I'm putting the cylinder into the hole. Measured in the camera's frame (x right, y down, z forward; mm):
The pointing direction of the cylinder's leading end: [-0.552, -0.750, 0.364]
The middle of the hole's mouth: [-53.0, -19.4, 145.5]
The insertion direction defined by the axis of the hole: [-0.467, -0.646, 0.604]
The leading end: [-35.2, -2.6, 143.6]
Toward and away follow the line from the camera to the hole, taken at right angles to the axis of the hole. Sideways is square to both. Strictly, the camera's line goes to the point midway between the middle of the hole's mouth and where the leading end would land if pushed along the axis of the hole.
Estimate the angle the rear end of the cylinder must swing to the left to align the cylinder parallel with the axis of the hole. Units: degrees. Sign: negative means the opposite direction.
5
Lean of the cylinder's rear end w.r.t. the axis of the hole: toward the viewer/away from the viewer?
away
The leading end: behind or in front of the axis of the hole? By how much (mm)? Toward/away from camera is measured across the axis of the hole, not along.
behind, 11.1 mm
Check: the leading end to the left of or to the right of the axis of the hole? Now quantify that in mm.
right, 8.2 mm
